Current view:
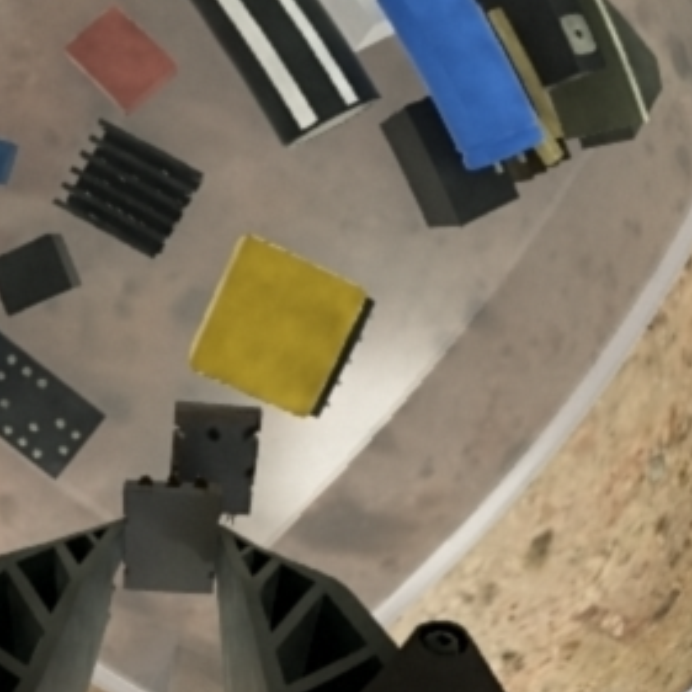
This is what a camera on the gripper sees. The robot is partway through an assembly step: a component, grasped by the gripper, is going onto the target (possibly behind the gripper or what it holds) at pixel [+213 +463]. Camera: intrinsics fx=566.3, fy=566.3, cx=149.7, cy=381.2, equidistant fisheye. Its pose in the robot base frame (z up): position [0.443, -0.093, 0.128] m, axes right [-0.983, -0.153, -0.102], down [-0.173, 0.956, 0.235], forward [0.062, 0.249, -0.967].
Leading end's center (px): (171, 533)
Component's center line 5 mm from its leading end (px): (170, 546)
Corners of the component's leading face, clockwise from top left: (125, 478), (221, 483), (213, 581), (126, 576)
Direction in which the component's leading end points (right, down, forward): [0.09, -0.32, 0.94]
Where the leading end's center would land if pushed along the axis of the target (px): (175, 506)
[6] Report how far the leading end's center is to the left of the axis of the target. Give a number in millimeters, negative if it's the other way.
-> 8.1
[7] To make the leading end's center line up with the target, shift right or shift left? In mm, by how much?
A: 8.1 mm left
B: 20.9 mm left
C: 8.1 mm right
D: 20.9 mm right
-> C
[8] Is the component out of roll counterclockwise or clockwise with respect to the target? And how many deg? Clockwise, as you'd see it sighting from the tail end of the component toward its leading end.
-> 2° counterclockwise
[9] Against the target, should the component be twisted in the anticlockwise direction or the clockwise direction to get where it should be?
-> clockwise
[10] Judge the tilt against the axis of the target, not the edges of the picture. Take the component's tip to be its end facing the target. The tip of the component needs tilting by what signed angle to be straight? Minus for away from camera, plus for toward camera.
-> -5°
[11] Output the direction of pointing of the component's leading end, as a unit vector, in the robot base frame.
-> [0.03, -0.08, -1.00]
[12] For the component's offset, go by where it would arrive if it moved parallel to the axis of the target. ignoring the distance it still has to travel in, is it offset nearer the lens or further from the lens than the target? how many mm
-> further from the lens, 11.4 mm
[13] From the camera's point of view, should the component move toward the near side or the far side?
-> Toward the near side.
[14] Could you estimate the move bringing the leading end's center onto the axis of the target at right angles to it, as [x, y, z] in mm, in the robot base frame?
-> [-6.7, -12.3, 0.0]
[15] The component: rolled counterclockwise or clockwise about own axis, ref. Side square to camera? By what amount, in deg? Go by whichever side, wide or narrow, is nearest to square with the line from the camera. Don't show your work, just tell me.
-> 2° counterclockwise
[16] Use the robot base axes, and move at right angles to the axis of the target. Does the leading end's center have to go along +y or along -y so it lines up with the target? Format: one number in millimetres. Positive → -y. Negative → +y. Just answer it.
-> 12.3
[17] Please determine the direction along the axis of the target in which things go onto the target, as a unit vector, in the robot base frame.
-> [0.00, 0.00, -1.00]
